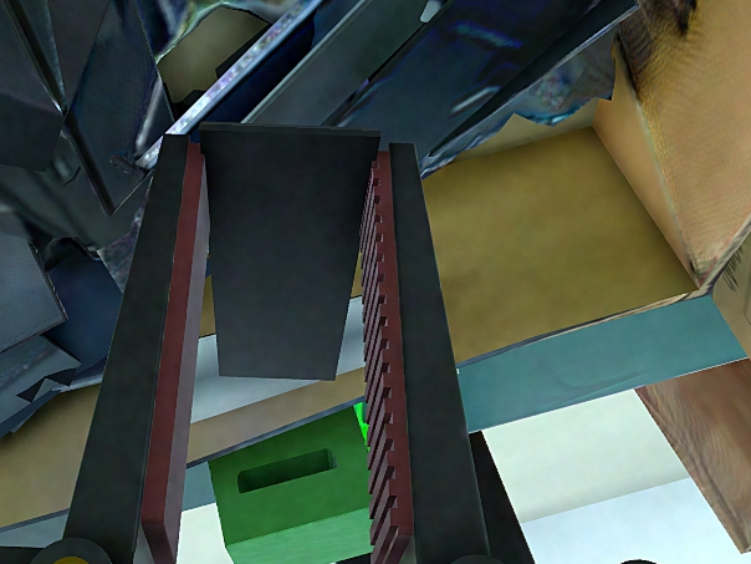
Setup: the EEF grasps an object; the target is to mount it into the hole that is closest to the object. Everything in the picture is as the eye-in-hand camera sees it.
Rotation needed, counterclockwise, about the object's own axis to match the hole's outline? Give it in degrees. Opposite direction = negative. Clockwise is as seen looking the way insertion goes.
15.4
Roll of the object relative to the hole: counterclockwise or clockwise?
Clockwise
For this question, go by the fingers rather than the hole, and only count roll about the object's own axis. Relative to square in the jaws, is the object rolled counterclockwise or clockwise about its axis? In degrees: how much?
0.0 degrees
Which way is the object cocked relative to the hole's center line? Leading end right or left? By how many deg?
Left, 6.9 degrees
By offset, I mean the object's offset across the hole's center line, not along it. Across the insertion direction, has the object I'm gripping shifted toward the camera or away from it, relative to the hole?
It has shifted toward the camera.
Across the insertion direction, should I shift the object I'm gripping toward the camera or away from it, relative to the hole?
I should shift it away from the camera.
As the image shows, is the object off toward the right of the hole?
Yes
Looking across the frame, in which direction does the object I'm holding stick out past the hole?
To the right.
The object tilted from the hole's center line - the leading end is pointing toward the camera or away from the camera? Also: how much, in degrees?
Away, 2.2 degrees
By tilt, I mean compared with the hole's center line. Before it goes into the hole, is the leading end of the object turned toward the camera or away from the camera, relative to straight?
away
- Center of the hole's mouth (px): (286, 470)
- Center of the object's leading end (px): (277, 373)
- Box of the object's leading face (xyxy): [219, 366, 334, 380]
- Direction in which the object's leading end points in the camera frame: [-0.02, 0.53, 0.85]
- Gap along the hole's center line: 80.1 mm
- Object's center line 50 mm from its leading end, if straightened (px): (253, 267)
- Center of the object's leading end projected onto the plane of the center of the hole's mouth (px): (300, 478)
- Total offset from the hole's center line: 5.9 mm
